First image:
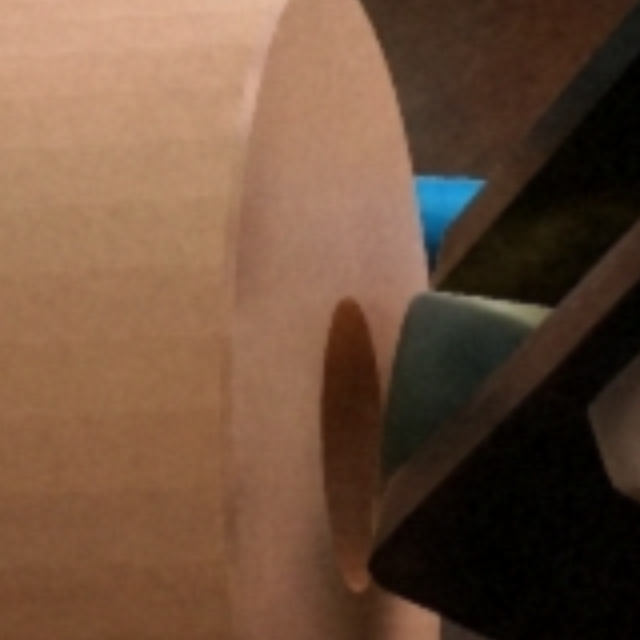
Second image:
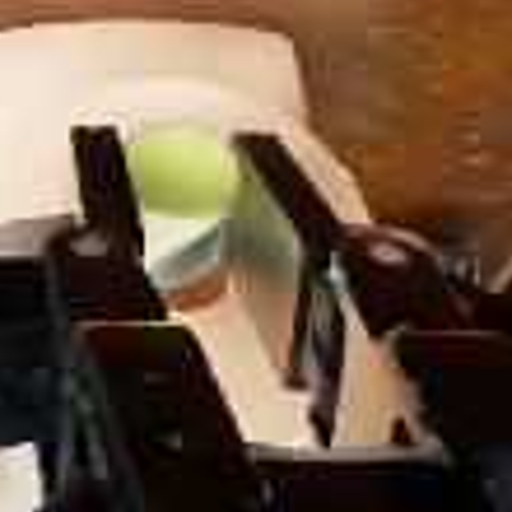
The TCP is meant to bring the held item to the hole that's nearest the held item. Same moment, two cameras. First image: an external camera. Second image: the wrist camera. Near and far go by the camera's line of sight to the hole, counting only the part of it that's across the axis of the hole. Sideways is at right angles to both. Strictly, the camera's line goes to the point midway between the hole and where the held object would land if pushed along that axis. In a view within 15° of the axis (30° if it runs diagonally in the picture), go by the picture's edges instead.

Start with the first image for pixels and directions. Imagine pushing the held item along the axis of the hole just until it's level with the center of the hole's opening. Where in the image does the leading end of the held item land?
(362, 421)
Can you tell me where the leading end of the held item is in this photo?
(394, 420)
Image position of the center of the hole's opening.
(354, 443)
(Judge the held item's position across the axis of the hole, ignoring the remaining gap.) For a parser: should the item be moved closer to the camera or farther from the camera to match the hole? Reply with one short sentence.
It should be moved closer to the camera.
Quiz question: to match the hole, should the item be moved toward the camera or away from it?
Toward it
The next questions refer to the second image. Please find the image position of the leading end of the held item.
(160, 239)
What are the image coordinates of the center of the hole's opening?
(178, 250)
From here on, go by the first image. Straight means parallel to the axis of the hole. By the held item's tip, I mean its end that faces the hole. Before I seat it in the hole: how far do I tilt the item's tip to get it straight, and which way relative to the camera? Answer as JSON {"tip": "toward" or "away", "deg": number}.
{"tip": "away", "deg": 6}
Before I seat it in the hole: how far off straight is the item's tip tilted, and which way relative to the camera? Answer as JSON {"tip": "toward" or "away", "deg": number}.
{"tip": "toward", "deg": 6}
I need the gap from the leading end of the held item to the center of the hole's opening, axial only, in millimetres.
2.2 mm
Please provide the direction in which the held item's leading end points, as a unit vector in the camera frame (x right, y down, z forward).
[-0.99, -0.14, 0.03]
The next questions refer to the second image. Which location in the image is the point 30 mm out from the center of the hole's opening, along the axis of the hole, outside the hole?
(206, 169)
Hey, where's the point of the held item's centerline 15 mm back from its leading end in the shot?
(175, 182)
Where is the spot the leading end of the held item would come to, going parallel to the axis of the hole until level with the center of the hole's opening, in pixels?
(159, 244)
